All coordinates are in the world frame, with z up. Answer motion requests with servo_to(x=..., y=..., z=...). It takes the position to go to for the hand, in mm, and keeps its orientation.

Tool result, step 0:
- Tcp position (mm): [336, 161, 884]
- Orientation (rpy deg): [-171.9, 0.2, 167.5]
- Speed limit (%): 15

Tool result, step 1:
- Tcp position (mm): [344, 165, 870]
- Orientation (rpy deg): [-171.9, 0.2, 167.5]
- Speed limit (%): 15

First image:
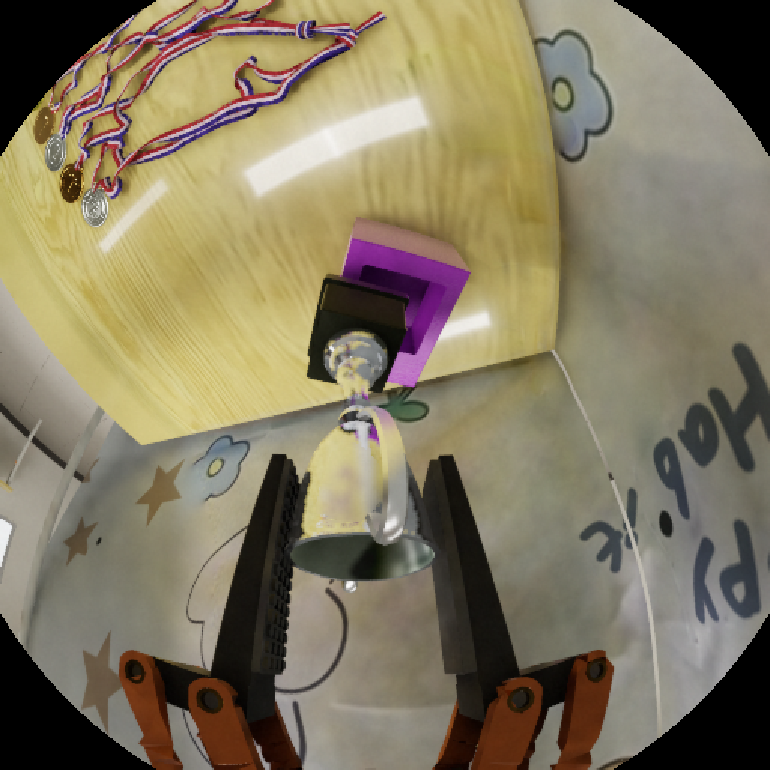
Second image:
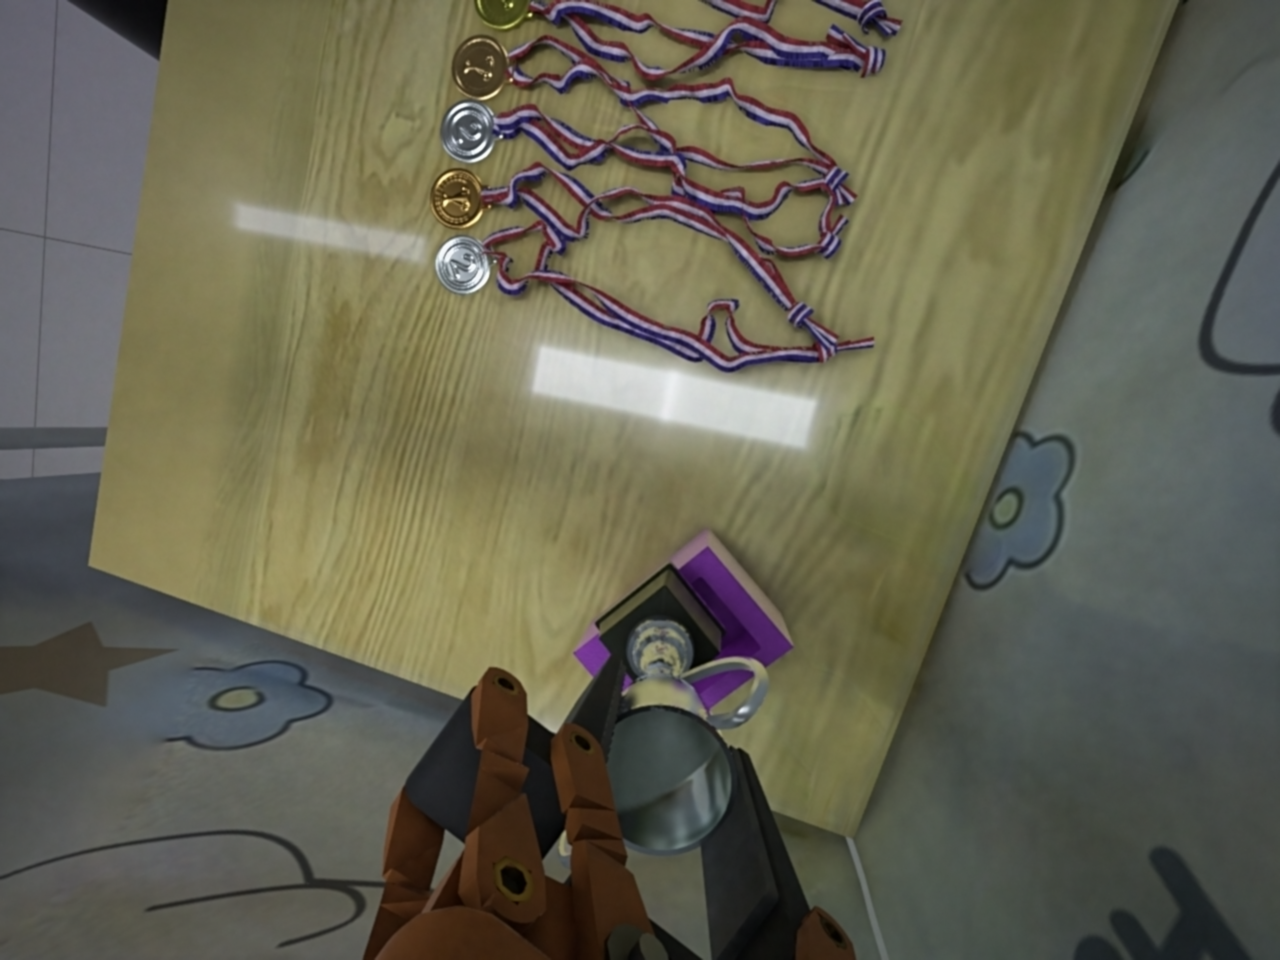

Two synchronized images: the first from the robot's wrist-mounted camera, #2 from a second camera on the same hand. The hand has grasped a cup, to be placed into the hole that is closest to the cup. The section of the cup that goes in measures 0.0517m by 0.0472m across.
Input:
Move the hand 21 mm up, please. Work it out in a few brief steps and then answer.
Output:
Now at [344, 165, 870]
Move by [0, 0, 21]
x: 344 + 0 = 344
y: 165 + 0 = 165
z: 870 + 21 = 891
So: servo_to(x=344, y=165, z=891)

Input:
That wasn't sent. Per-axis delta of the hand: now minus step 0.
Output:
[8, 4, -14]
